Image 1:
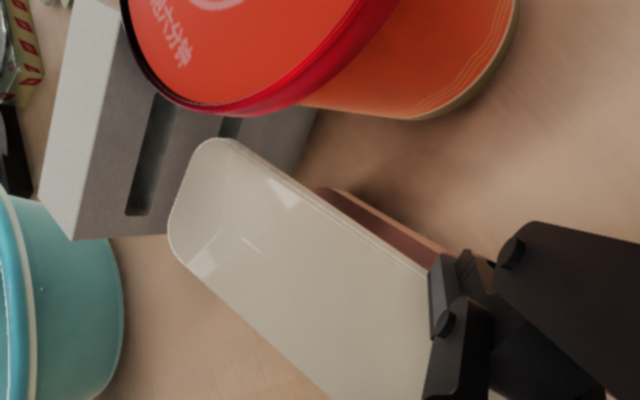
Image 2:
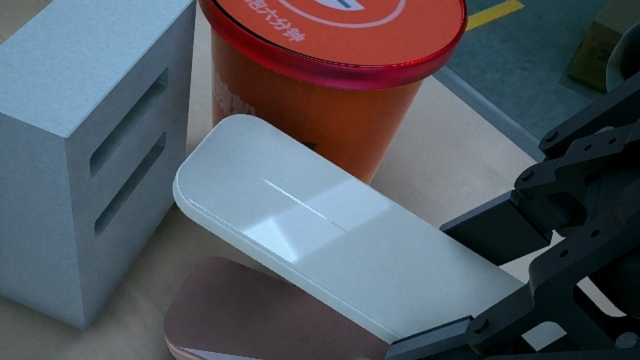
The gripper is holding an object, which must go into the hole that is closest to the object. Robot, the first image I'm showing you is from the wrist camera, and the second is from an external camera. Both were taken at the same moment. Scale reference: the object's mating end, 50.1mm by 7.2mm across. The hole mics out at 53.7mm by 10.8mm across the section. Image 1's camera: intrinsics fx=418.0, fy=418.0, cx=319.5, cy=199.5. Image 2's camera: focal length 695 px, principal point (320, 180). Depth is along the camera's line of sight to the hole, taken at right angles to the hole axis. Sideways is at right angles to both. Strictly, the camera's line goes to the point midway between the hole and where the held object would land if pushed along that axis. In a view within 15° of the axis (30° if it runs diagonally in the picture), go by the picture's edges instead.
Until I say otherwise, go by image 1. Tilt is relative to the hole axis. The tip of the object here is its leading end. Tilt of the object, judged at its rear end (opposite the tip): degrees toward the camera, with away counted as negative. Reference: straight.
-11°
